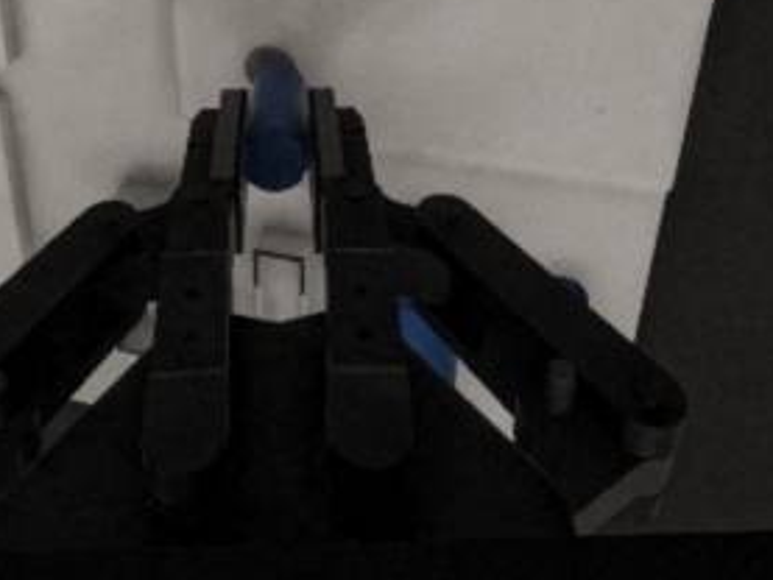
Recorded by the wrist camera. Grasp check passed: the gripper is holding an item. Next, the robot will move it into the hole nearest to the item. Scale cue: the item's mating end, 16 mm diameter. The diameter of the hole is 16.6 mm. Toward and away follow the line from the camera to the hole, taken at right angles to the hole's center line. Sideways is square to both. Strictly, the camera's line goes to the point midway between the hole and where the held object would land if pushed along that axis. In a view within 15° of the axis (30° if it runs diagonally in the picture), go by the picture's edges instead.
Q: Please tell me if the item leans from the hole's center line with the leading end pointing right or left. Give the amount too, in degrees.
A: Left, 8°
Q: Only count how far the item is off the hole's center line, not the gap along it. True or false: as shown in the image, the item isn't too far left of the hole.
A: True
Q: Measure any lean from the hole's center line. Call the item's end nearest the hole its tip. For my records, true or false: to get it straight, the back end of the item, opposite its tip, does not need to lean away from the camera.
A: False
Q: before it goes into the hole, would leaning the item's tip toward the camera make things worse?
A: no
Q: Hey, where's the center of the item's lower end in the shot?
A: (279, 89)
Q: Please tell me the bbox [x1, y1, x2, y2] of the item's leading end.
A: [252, 63, 306, 115]
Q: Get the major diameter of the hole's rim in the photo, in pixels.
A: 55 px
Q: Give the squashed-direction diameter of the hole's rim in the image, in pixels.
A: 45 px
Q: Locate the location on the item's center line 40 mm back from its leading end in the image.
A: (276, 144)
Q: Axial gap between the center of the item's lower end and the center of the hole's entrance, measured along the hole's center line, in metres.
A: 0.0094 m
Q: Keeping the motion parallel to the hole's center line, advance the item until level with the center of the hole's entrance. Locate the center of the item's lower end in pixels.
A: (287, 73)
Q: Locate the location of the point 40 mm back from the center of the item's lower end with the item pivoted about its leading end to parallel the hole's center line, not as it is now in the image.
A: (237, 173)
